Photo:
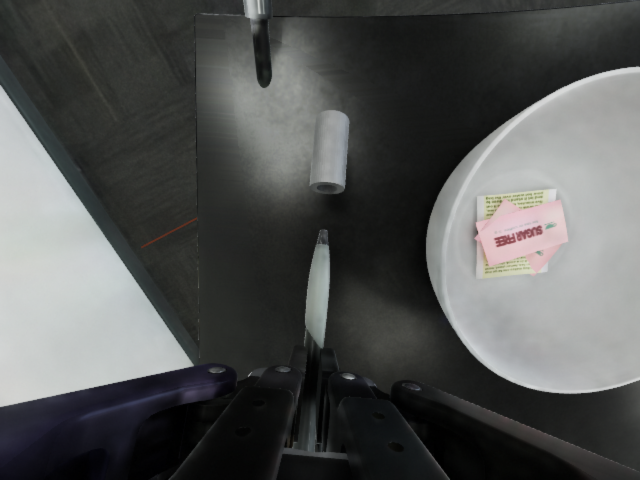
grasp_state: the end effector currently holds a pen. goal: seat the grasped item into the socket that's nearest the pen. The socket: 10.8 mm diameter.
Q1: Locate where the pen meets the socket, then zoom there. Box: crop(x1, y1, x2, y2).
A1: crop(270, 140, 420, 290)
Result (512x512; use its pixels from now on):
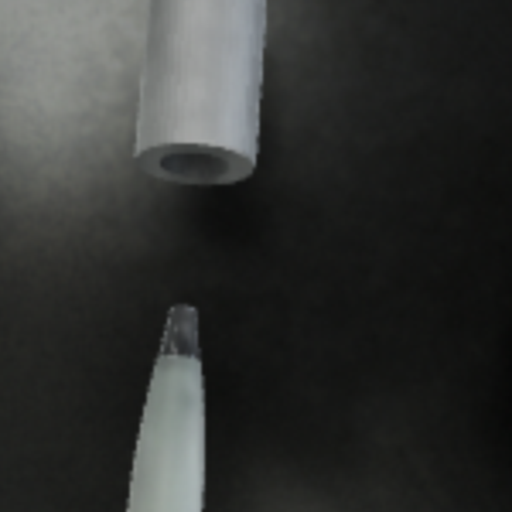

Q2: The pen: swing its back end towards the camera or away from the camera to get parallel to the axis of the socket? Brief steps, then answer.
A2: If it were straight, the pen would be seen about 80° from end-on
It's seen about 74° from end-on
Its back end leans 80 - 74 = 6° towards the camera, so its leading end points away from the camera
So: Away

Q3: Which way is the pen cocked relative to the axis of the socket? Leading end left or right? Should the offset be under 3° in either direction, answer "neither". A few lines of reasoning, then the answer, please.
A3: Leading end at (183, 308)
30 mm back along its center line: (165, 503)
If it were straight, that would be at (169, 504)
The difference has a component of 3.5 px left
At about 6.72 px/mm, that's 3.5 / 6.72 = 0.5 mm
Its back end leans asin(0.5 / 30) = 1° that way, so its leading end points right
So: neither

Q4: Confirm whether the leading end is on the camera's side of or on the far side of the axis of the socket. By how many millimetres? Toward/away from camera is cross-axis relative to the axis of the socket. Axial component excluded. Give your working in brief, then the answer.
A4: Leading end at (183, 308), socket at (194, 165)
Gap along the axis ≈ 21.1 mm
Pushed straight in, it lands at (193, 177)
Its miss has a component of 12.4 px away from the camera
Scale that way ≈ 2.17 px/mm
Offset = 12.4 / 2.17 = 5.7 mm
So: 5.7 mm to the far side

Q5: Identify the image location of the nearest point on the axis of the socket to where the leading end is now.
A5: (184, 301)
